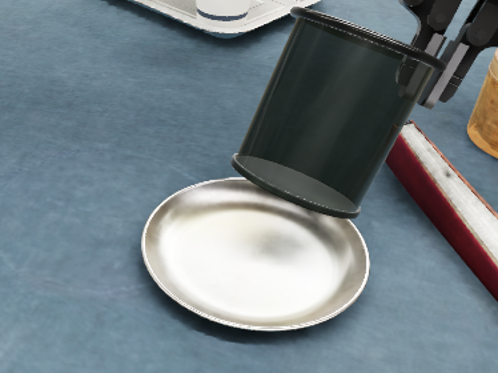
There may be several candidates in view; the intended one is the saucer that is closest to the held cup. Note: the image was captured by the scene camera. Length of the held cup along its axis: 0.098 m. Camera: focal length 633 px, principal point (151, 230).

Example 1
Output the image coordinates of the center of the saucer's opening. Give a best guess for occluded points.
(253, 243)
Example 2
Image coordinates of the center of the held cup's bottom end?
(293, 187)
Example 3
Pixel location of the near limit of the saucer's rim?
(236, 323)
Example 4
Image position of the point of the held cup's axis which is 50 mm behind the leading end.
(328, 111)
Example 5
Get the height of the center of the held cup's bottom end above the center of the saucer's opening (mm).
28.6 mm
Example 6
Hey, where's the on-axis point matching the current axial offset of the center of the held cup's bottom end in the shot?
(259, 207)
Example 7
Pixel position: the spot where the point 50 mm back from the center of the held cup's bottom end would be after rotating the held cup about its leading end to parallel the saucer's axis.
(307, 116)
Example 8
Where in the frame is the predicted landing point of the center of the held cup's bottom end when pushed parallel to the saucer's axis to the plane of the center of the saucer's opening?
(286, 223)
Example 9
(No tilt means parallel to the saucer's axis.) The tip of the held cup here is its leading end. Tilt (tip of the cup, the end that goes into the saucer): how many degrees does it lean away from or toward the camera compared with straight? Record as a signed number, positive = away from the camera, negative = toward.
-23.4°
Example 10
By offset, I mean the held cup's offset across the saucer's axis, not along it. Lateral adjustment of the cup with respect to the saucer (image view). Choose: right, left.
Left
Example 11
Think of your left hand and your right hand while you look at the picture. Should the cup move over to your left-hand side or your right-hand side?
It should move over to the left-hand side.
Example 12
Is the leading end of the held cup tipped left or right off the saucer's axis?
left
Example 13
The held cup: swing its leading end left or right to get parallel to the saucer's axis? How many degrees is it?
right, 13.9°
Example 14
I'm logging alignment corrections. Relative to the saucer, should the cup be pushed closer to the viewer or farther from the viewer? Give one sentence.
It should be pushed closer to the viewer.
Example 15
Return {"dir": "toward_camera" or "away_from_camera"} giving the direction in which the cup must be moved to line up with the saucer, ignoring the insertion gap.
{"dir": "toward_camera"}
